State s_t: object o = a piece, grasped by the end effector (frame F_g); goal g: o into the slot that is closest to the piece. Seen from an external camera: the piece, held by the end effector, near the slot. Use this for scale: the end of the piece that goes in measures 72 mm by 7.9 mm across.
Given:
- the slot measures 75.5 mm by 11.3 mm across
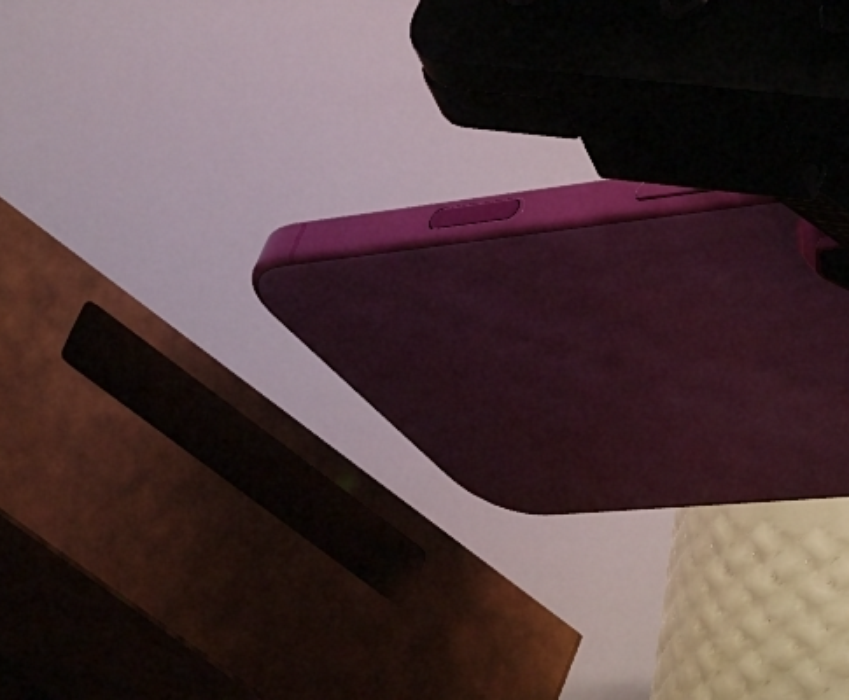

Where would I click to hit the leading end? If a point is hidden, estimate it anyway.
[368, 379]
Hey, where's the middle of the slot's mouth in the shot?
[249, 457]
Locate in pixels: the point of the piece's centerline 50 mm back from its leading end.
[604, 355]
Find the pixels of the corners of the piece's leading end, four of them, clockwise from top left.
[264, 254], [484, 459], [468, 499], [245, 295]
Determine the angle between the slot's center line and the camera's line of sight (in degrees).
37°
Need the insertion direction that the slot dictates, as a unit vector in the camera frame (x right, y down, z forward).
[-0.59, 0.17, 0.79]
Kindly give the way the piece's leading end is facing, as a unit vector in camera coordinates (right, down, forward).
[-0.70, 0.08, 0.71]
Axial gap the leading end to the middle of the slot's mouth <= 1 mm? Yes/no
No
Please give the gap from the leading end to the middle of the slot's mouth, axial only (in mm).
13.3 mm
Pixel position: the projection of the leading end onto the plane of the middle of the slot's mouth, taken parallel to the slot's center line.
[318, 392]
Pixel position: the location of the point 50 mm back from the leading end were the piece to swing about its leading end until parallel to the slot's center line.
[571, 326]
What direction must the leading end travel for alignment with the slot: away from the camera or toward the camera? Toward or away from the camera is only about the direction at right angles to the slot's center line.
Toward
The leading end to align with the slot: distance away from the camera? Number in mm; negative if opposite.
-16.9
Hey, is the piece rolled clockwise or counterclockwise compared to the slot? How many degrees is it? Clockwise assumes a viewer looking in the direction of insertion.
0°
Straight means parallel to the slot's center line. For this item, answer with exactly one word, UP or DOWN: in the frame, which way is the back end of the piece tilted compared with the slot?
DOWN
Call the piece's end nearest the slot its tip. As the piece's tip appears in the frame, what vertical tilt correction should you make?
Tip tilted down
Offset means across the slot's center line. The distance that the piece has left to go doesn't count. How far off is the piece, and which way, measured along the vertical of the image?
7.3 mm toward the top
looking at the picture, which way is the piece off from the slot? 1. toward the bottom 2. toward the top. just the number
2
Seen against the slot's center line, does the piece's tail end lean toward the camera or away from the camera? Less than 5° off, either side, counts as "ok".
Away
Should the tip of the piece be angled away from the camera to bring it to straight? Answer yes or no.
yes
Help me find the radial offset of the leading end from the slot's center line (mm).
18.4 mm
